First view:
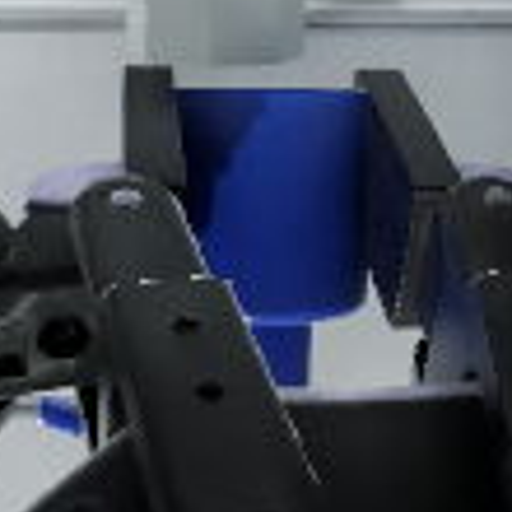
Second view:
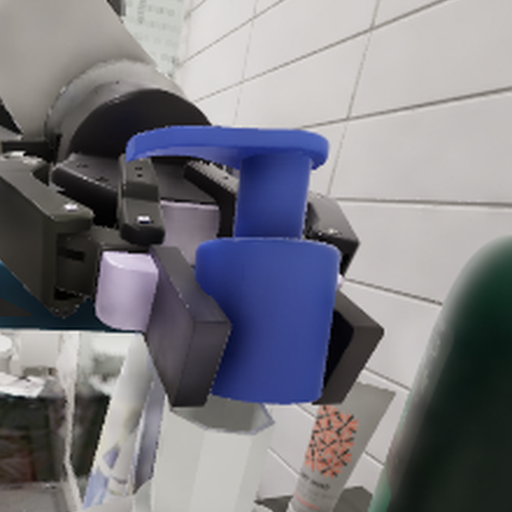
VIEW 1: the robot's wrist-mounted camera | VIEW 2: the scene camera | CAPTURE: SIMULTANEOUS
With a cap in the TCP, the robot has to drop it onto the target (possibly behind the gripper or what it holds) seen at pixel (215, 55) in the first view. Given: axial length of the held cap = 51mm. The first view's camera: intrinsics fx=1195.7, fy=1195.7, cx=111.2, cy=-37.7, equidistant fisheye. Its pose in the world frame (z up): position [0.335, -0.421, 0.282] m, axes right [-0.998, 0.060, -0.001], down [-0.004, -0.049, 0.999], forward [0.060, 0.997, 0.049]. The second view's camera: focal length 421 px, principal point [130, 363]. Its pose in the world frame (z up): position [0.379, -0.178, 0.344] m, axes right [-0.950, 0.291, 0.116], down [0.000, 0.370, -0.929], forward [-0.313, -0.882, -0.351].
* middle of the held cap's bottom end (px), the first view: [267, 90]
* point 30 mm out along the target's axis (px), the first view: [212, 258]
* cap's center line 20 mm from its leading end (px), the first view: [264, 230]
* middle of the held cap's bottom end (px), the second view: [249, 385]
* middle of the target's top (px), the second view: [218, 407]
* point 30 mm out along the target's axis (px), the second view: [247, 274]
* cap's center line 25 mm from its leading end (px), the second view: [262, 274]
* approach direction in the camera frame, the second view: [-0.12, 0.93, 0.35]
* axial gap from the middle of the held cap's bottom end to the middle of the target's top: 4.8 mm
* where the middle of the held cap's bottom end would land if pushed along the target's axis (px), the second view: [245, 404]
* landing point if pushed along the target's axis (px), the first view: [267, 56]
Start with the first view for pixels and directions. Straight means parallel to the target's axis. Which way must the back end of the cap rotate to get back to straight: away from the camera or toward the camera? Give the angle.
Away from the camera, 10°
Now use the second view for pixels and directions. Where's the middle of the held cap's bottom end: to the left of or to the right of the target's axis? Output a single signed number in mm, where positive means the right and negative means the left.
5.6
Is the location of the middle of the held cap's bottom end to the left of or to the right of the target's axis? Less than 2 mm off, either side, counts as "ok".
right
